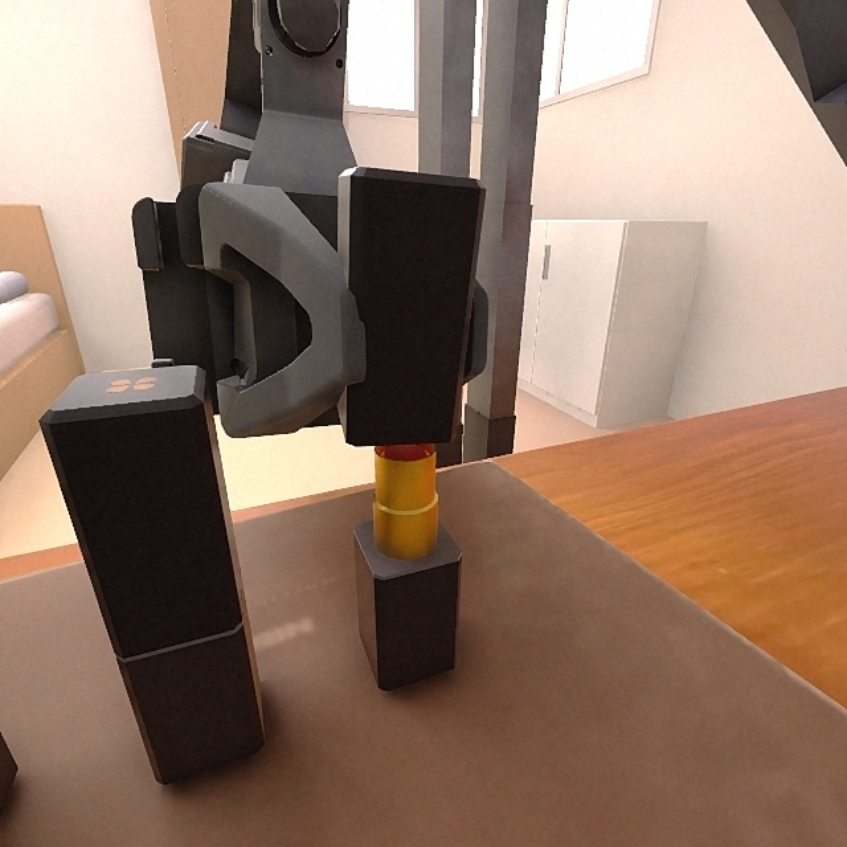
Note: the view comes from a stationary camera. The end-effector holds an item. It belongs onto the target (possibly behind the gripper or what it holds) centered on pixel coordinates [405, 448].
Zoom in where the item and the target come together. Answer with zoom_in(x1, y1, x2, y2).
zoom_in(220, 160, 570, 510)
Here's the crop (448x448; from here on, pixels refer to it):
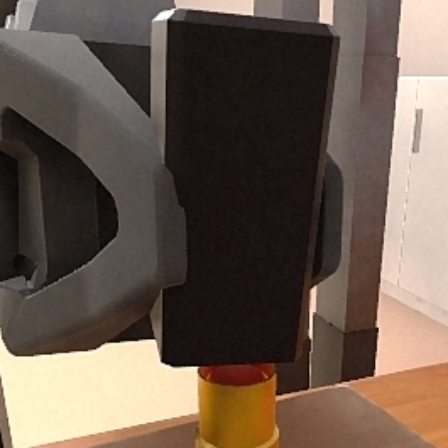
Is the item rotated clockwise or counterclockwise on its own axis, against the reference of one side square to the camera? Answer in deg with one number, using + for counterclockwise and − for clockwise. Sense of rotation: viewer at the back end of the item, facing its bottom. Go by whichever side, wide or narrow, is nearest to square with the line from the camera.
13
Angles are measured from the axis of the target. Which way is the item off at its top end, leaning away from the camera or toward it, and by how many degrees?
Toward the camera, 3°
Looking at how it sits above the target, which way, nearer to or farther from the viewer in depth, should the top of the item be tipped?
Away from the viewer
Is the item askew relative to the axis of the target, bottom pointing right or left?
Left
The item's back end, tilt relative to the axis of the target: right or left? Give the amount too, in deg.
Right, 4°
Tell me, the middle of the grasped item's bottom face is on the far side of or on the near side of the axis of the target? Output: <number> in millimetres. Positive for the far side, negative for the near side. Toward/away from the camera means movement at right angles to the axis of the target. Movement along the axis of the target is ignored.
-3.8
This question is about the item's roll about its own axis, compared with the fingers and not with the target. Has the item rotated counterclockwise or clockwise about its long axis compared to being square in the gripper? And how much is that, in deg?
Clockwise, 7°
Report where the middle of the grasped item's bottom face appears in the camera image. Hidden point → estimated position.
[221, 333]
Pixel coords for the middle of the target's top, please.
[236, 369]
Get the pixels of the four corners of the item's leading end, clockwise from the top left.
[148, 309], [268, 306], [305, 361], [162, 368]
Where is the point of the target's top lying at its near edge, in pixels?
[237, 387]
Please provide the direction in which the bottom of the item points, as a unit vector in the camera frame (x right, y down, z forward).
[-0.08, 0.90, 0.42]
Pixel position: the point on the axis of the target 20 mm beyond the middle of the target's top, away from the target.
[235, 252]
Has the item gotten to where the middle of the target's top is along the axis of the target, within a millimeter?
No
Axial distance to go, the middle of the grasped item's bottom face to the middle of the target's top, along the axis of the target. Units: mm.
8.0 mm
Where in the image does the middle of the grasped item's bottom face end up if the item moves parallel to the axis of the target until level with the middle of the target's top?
[222, 380]
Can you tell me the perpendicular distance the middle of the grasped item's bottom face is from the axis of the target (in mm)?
4.5 mm
